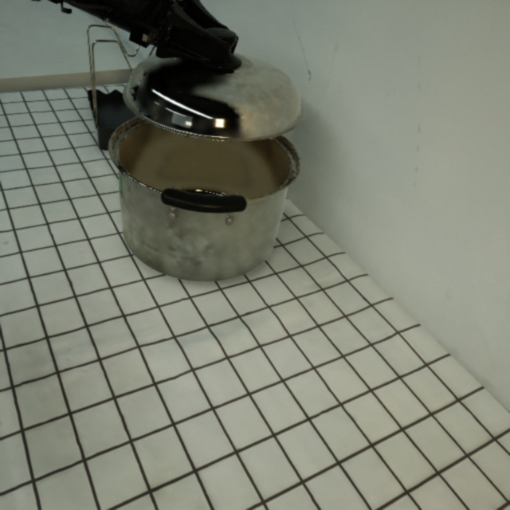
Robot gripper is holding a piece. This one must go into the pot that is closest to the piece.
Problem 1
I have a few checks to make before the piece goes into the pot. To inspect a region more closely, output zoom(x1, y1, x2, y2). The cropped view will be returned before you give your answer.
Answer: zoom(70, 0, 380, 310)
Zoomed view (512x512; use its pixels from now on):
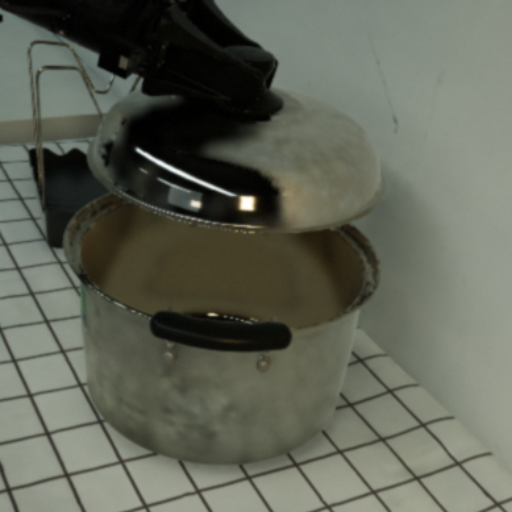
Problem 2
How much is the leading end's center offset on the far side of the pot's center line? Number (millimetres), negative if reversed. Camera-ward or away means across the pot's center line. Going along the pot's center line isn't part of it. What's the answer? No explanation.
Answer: 44.9
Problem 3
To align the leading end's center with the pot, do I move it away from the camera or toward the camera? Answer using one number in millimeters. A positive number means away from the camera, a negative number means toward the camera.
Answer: -44.9
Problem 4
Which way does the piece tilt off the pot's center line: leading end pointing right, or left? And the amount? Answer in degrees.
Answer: 0°
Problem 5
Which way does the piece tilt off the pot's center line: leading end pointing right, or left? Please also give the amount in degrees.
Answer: 0°
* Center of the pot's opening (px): (227, 245)
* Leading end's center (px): (240, 164)
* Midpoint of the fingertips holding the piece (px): (266, 83)
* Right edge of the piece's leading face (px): (385, 181)
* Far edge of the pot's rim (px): (233, 182)
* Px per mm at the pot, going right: 1.4
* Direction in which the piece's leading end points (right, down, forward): [-0.13, 0.77, 0.63]
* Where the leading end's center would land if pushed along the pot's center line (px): (235, 218)
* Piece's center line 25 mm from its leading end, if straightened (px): (243, 130)
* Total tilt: 1°
